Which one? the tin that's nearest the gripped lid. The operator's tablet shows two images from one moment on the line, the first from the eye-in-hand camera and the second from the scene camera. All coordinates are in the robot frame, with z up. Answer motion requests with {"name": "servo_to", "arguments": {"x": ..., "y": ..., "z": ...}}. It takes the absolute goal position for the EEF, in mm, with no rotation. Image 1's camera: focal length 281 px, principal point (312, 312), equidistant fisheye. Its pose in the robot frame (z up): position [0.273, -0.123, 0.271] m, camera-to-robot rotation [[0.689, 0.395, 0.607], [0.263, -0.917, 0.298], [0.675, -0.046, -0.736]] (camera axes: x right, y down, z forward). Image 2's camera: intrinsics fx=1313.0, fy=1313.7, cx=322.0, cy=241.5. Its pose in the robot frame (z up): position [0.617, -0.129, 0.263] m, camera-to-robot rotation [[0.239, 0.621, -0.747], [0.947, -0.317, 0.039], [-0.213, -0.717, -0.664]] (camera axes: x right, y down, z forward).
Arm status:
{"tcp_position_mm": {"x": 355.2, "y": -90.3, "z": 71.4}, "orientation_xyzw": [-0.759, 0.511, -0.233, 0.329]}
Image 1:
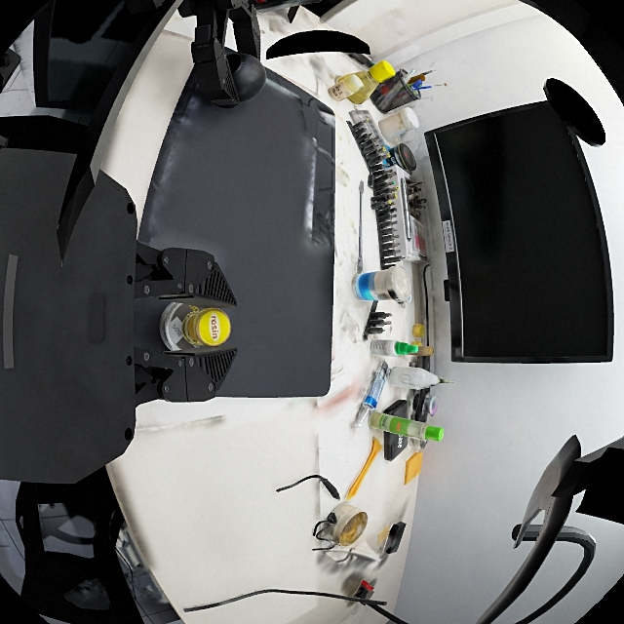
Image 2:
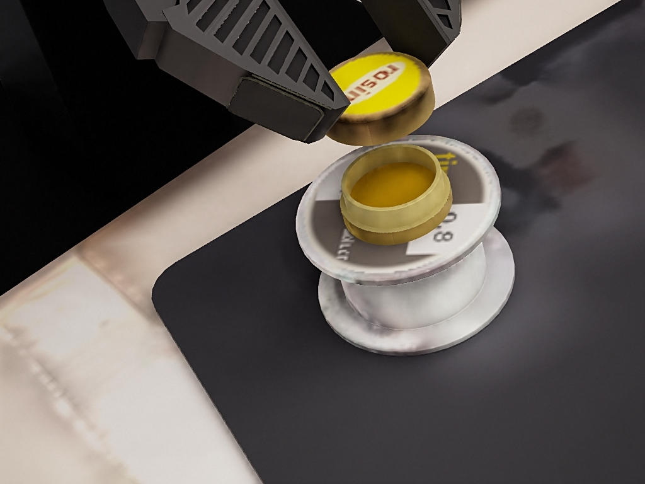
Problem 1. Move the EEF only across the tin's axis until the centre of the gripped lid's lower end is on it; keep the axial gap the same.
{"name": "servo_to", "arguments": {"x": 355.6, "y": -90.9, "z": 71.4}}

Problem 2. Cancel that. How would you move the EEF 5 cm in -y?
{"name": "servo_to", "arguments": {"x": 355.2, "y": -140.3, "z": 71.4}}

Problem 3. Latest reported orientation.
[-0.759, 0.511, -0.233, 0.329]
